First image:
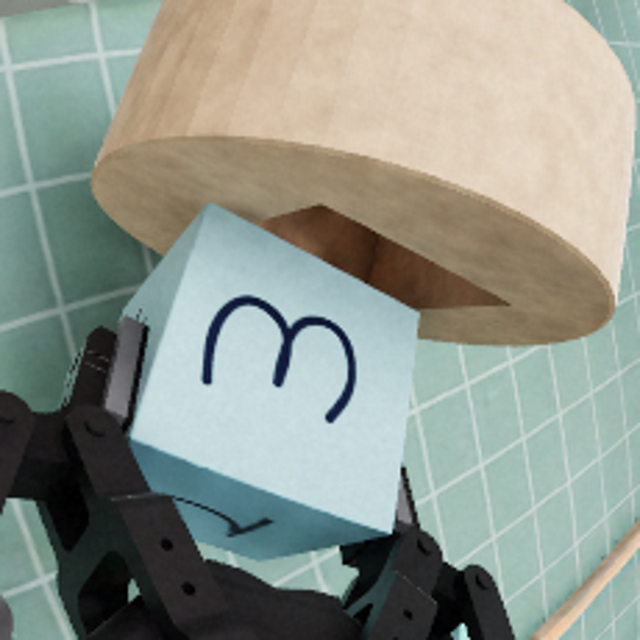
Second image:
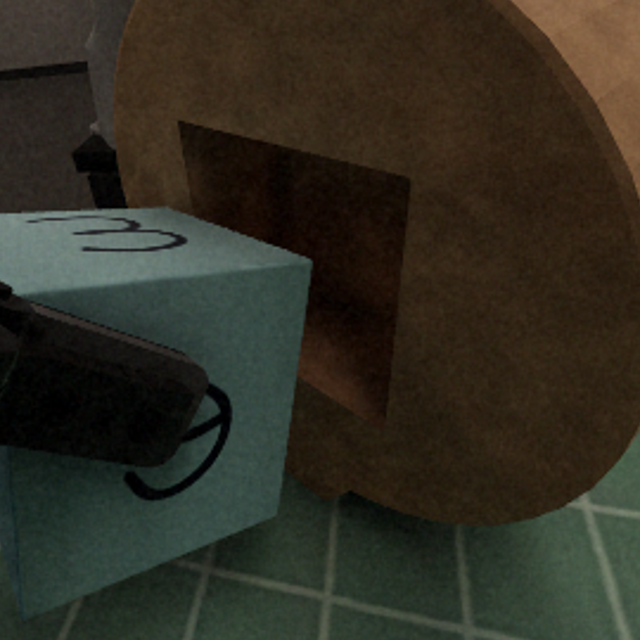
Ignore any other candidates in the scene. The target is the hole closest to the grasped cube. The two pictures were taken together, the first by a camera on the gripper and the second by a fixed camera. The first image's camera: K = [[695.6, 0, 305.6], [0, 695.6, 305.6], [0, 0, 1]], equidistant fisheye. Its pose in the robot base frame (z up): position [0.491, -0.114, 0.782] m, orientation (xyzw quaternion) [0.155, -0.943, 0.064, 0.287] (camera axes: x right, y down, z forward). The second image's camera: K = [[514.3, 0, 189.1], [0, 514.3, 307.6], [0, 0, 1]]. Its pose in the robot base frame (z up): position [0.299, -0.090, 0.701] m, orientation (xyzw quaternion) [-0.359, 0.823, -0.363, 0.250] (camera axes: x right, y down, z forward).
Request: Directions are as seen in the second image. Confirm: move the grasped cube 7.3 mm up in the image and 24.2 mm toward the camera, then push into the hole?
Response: No. Tilt the grasped cube's tail end 20° down in the image and 8° away from the camera, pivoting on its leading end. Turn it 8° clockwise, as seen from its tail end. Then make that move, and push it straight in.
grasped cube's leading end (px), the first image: (260, 309)
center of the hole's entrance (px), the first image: (345, 270)
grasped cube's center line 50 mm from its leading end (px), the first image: (222, 460)
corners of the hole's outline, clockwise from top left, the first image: (192, 240), (321, 203), (512, 305), (361, 312)
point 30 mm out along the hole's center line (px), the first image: (320, 369)
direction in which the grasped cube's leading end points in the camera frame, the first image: [0.18, -0.82, 0.55]
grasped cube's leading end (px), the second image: (217, 345)
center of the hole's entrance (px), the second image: (278, 273)
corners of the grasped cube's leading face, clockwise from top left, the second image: (167, 206), (314, 259), (278, 516), (160, 396)
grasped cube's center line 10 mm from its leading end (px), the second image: (187, 351)
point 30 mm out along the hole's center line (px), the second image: (191, 329)
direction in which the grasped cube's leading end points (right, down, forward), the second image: [0.87, -0.13, 0.48]
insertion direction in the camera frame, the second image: [0.77, -0.48, 0.42]
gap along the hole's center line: 15.4 mm
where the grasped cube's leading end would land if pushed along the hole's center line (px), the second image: (255, 320)
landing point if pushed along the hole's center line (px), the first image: (274, 262)
